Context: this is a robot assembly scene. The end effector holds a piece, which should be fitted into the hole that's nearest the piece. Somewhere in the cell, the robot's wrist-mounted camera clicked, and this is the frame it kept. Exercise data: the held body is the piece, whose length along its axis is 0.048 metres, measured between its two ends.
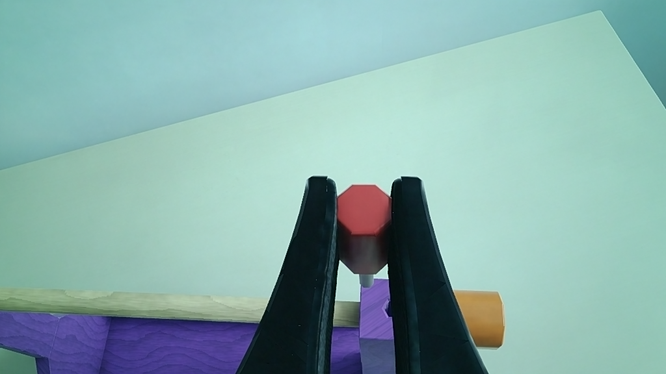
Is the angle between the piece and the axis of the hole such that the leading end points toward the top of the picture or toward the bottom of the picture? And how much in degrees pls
Down, 5°

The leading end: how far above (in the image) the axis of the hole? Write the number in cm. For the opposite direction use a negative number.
-0.3

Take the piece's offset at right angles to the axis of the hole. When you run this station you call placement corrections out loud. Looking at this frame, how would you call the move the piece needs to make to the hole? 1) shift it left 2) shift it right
2
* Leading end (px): (366, 284)
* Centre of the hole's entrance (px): (393, 308)
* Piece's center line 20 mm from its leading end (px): (365, 257)
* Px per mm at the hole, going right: 2.8
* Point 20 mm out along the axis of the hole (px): (395, 294)
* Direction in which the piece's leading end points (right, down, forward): [0.07, 0.50, 0.86]
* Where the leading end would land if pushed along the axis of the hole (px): (367, 316)
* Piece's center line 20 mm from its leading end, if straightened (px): (366, 263)
